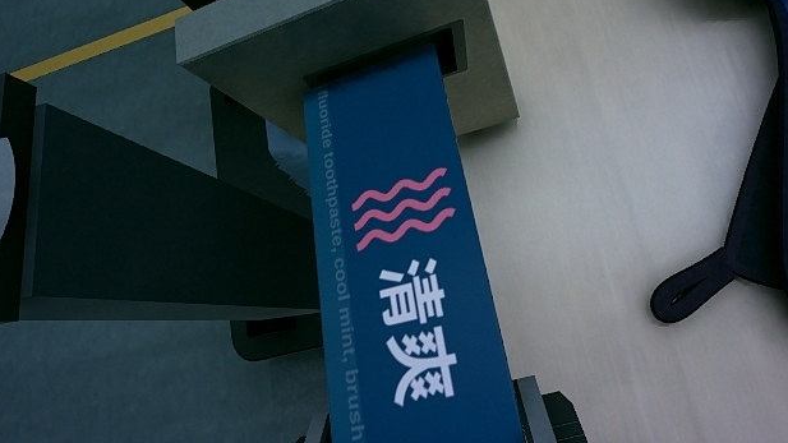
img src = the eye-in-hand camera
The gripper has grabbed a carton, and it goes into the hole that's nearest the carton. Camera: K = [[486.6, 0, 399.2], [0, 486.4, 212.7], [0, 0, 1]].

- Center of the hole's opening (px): (388, 73)
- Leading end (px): (375, 91)
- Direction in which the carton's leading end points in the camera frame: [-0.13, -0.90, 0.41]
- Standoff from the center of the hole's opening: 5 mm
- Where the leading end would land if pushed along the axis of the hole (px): (372, 78)
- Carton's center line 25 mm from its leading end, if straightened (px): (385, 151)
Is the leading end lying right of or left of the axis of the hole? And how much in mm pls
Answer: 6 mm left
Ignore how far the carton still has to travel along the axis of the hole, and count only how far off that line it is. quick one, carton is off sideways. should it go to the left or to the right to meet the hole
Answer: to the right
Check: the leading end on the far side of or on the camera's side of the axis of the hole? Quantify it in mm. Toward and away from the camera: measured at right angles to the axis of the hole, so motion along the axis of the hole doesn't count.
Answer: 2 mm to the far side
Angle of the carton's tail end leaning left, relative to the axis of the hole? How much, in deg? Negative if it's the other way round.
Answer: 1.2
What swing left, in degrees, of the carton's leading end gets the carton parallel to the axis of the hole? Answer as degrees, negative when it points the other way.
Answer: 1.2
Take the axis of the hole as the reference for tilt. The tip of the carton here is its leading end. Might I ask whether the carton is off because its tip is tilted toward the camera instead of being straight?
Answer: No
